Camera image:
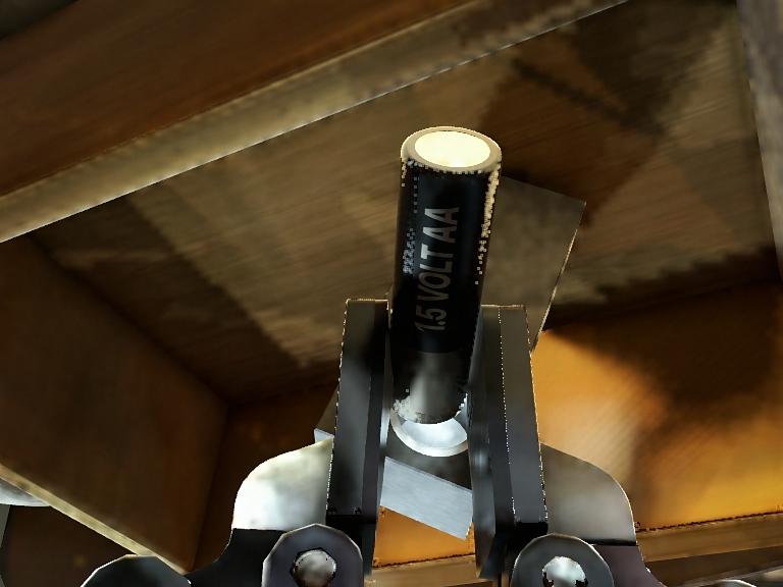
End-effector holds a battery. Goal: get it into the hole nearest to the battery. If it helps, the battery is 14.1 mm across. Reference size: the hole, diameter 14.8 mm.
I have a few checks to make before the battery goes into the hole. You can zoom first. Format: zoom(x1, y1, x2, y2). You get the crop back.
zoom(190, 40, 630, 480)
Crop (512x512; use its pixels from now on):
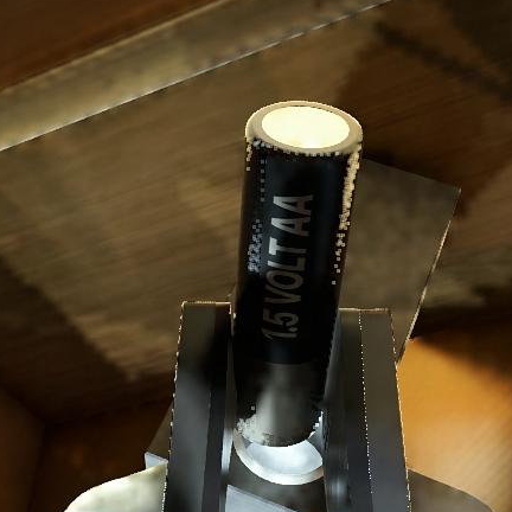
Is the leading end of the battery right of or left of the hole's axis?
left
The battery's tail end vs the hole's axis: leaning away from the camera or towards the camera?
away
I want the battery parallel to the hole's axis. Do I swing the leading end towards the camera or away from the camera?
away
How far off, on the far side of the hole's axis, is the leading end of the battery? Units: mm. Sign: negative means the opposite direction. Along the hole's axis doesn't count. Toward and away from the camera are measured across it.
-0.4
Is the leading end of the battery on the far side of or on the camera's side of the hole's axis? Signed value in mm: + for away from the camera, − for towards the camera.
-0.4
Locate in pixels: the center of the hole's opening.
[288, 432]
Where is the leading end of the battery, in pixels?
[273, 420]
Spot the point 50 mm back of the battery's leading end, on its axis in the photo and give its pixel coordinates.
[305, 129]
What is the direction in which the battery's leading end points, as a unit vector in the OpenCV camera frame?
[-0.05, 0.78, 0.63]
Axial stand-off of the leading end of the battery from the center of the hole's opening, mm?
3.8 mm
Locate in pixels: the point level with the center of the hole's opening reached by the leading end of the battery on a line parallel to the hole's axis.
[272, 431]
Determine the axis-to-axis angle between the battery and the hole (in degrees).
15°
